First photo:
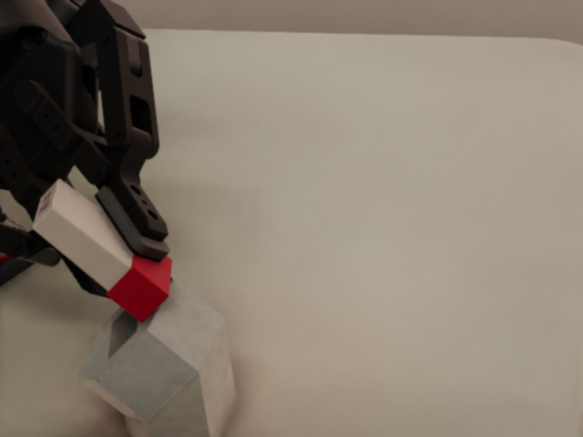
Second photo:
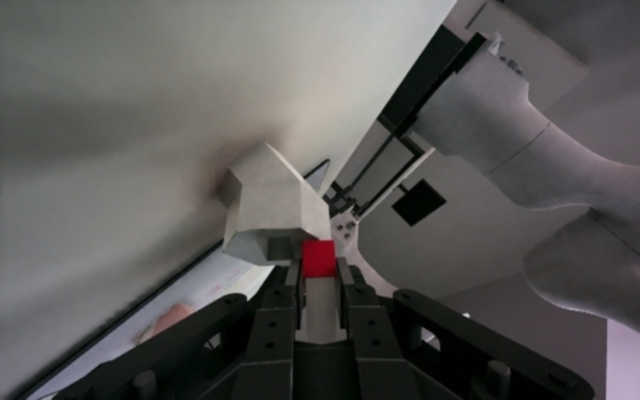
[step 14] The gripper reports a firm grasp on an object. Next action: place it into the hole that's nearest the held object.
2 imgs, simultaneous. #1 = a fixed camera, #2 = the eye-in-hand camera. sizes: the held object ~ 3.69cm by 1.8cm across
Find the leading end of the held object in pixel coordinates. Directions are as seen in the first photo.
x=157, y=291

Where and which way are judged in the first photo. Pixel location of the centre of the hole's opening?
x=124, y=327

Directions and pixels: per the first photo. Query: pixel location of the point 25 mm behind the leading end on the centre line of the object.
x=114, y=257

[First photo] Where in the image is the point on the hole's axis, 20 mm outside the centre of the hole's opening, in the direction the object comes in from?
x=90, y=299

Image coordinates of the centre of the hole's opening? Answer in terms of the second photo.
x=277, y=250

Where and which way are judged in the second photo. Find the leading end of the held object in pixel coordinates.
x=317, y=252

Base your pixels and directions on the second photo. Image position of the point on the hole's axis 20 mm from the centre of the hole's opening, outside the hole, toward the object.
x=276, y=283

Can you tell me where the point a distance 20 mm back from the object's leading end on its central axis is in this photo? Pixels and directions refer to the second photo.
x=318, y=284

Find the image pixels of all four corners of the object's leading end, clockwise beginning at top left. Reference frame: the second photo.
x=302, y=240, x=334, y=239, x=330, y=261, x=303, y=262

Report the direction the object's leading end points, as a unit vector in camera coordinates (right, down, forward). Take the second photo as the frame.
[-0.04, -0.85, 0.53]

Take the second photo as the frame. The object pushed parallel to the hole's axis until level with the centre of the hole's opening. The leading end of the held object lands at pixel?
x=317, y=249

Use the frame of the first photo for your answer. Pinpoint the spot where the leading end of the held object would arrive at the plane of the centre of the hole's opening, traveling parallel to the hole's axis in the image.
x=160, y=293

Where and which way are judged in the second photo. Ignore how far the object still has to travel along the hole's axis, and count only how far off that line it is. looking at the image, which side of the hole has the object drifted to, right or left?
right

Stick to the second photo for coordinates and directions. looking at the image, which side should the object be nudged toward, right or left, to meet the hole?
left

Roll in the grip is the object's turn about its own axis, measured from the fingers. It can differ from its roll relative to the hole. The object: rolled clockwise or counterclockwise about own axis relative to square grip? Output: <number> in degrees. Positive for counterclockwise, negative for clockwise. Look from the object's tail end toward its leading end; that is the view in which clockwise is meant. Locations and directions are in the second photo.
-1

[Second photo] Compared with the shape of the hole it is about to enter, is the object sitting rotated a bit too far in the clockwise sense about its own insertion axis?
Yes

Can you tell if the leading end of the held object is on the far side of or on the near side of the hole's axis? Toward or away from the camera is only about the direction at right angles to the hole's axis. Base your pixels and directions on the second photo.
far side

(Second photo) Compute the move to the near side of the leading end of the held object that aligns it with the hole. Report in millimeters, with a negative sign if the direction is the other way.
2
